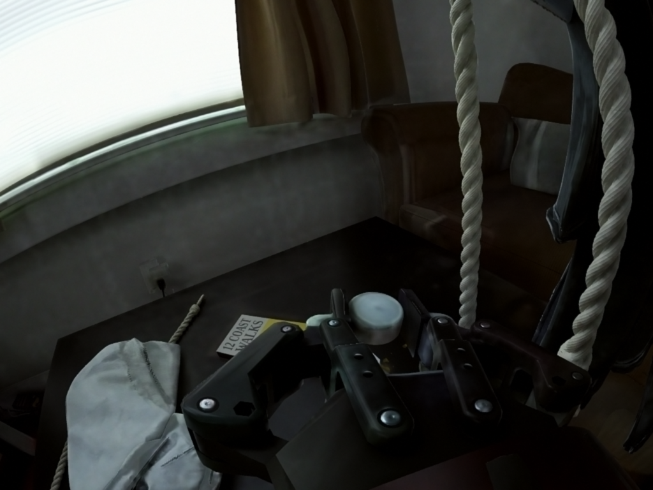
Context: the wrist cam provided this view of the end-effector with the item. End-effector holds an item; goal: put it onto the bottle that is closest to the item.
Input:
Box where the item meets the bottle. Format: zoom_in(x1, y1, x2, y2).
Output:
zoom_in(330, 290, 450, 410)
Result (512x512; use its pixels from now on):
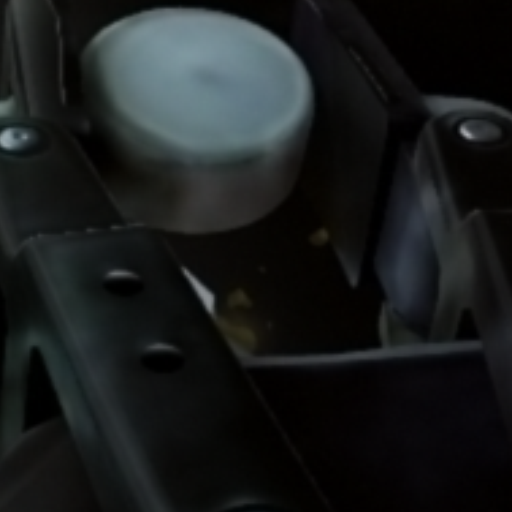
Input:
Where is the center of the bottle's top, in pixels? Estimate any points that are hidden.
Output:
(132, 316)
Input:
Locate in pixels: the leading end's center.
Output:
(184, 148)
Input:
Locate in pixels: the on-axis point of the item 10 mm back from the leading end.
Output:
(194, 88)
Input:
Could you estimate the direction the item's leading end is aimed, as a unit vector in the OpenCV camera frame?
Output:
[-0.03, 0.87, 0.49]
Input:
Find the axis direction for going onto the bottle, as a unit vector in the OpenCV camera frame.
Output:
[0.13, 0.87, 0.48]
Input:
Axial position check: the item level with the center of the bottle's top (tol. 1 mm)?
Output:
no
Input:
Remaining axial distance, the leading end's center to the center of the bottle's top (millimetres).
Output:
34.8 mm
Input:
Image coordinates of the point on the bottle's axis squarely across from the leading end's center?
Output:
(115, 145)
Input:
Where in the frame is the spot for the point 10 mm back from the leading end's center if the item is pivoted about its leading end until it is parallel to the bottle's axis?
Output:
(180, 89)
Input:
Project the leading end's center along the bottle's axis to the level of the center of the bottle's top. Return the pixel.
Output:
(192, 319)
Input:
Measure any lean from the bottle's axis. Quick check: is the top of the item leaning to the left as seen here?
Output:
No.
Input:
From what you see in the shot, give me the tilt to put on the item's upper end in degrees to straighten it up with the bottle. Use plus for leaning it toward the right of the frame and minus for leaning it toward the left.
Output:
-9°
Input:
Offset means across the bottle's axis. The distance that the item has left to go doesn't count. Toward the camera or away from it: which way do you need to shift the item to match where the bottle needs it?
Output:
Away
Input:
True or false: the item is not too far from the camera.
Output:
True
